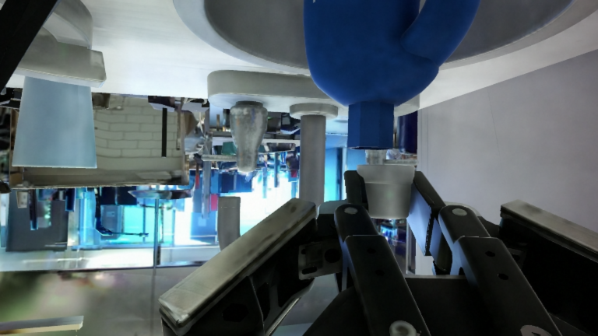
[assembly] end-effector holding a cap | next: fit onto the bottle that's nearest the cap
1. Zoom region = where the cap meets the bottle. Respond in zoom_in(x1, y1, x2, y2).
zoom_in(320, 140, 450, 270)
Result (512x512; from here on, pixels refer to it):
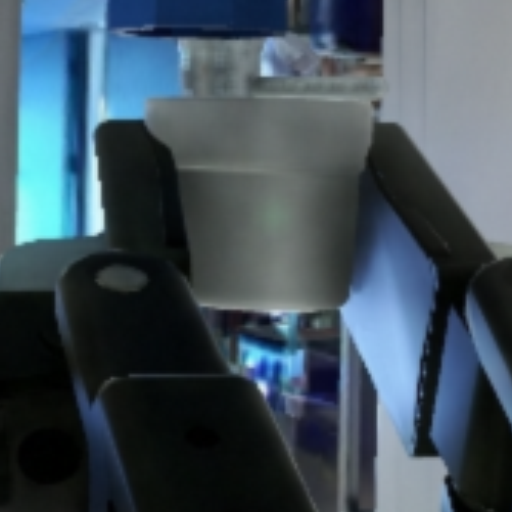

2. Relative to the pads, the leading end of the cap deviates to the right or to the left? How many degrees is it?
1° right

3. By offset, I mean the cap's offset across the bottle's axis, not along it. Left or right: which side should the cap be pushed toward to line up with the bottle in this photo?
left

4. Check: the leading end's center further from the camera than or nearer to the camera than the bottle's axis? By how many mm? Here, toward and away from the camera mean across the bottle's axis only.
Hard to tell from this view: probably between 1.0 mm further and 19.0 mm further. I'd look again from closer, or from another side.

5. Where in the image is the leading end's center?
(256, 100)

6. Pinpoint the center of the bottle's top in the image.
(198, 34)

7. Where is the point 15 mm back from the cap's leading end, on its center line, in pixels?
(253, 231)

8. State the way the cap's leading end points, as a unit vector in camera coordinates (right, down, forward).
[0.03, -1.00, 0.01]

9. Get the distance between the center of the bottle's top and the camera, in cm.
15.9 cm

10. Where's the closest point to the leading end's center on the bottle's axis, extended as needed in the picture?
(196, 96)

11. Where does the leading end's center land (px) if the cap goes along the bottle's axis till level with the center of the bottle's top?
(257, 40)

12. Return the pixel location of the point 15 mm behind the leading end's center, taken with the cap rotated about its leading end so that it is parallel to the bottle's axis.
(254, 231)
